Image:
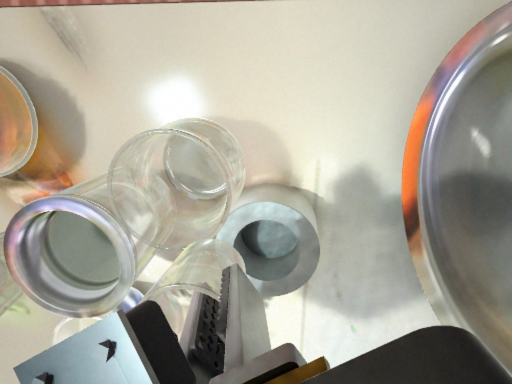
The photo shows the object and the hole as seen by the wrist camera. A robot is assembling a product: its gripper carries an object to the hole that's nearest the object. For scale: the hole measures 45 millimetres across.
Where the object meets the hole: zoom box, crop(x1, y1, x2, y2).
crop(100, 120, 320, 340)
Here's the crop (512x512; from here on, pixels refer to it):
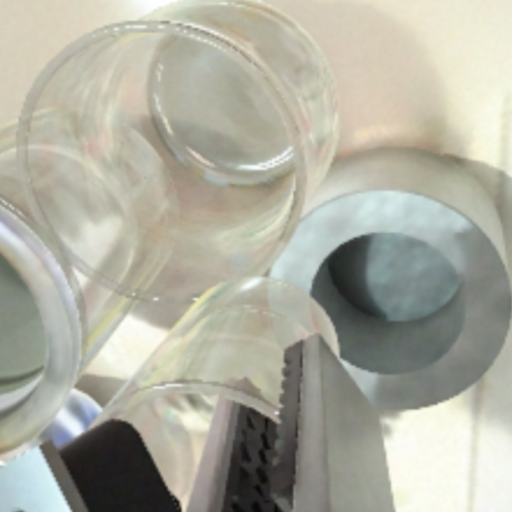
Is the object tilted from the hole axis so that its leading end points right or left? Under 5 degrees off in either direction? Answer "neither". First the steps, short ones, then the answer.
Leading end at (261, 344)
20 mm back along its center line: (243, 390)
If it were straight, that would be at (241, 389)
The difference has a component of 2.8 px right
At about 4.53 px/mm, that's 2.8 / 4.53 = 0.6 mm
Its rear end leans asin(0.6 / 20) = 2° that way, so its leading end points left
Answer: neither
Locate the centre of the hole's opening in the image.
(387, 305)
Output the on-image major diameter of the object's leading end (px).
156
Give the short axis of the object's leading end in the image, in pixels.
136
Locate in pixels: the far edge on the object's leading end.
(243, 409)
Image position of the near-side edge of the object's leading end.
(280, 276)
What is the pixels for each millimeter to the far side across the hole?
3.1
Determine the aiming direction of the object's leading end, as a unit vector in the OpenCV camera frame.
[0.07, -0.30, 0.95]
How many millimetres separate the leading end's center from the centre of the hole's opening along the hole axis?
39.2 mm
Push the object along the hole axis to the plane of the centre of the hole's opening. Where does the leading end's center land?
(291, 277)
